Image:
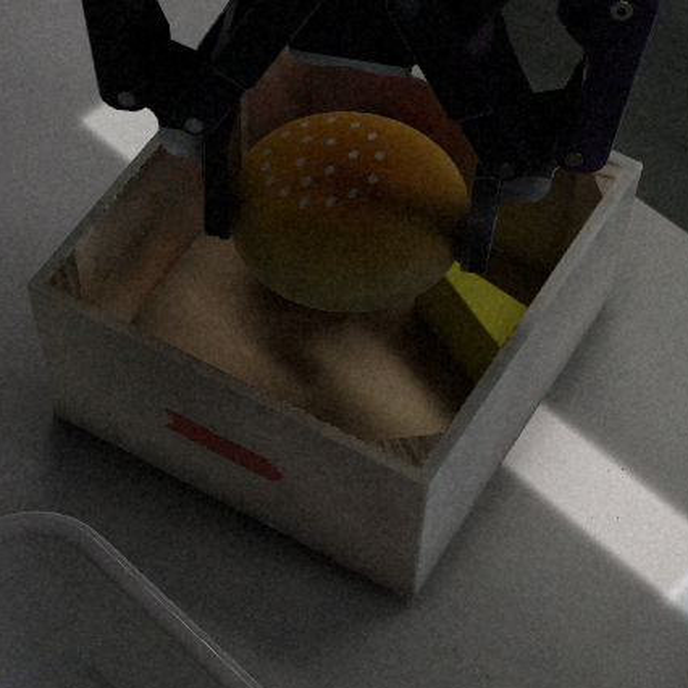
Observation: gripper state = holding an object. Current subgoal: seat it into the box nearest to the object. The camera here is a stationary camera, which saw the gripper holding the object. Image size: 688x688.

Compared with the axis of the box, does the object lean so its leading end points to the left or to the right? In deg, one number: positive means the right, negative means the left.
0
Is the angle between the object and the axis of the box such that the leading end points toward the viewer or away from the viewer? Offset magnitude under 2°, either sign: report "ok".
ok
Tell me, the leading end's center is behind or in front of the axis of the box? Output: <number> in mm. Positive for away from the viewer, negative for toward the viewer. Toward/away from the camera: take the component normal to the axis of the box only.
-4.6
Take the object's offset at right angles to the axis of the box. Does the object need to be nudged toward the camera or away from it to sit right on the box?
Away from it
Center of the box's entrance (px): (339, 223)
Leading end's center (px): (347, 222)
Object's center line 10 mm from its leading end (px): (348, 198)
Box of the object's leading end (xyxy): [230, 134, 465, 315]
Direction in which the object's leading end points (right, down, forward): [0.00, 0.49, 0.87]
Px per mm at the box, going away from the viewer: 2.7
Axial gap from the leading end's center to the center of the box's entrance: 6.1 mm
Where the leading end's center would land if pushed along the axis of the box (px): (347, 236)
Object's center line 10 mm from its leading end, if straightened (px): (348, 198)
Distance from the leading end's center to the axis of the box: 5.2 mm
